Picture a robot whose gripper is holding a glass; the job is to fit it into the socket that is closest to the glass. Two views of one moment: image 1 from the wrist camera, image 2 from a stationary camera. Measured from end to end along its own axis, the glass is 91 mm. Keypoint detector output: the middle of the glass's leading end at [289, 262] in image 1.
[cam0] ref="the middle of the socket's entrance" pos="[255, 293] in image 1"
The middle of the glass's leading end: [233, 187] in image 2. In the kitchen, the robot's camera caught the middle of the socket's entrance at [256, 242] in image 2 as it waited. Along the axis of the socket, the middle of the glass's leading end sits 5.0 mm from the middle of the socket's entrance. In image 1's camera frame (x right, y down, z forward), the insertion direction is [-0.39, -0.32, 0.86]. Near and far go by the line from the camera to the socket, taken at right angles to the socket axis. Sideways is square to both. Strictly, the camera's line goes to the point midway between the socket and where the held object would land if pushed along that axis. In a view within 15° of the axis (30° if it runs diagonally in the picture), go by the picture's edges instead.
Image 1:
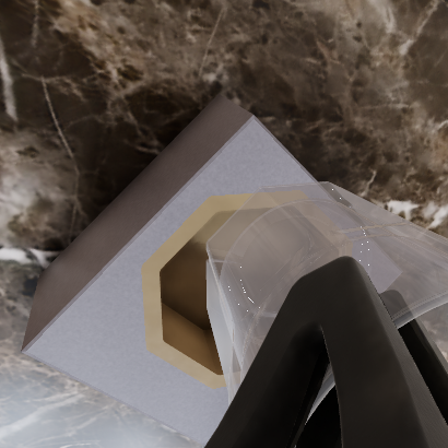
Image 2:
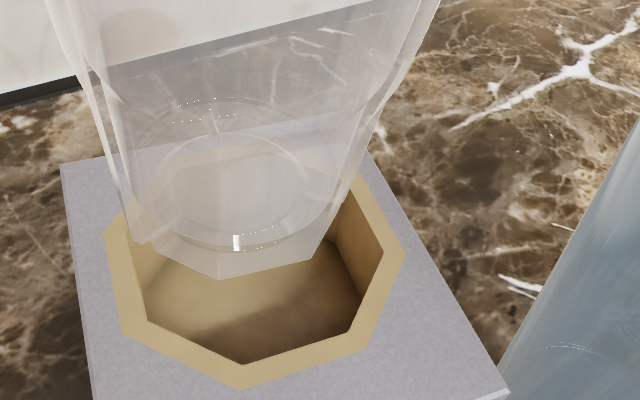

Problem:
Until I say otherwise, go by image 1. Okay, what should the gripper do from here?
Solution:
Swing the glass's tail end 3 degrees closer to the camera, pivoting on its leading end. Shift the glass 0.0170 m left and 0.0059 m farther from the camera. Then guide it straight in.
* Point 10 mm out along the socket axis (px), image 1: [262, 306]
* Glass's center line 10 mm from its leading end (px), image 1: [299, 274]
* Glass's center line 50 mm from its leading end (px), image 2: [241, 43]
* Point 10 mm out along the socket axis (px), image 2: [256, 221]
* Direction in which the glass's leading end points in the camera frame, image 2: [-0.15, 0.65, 0.74]
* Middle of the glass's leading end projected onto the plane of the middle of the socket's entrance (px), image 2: [233, 198]
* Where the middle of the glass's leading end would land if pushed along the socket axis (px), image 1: [285, 256]
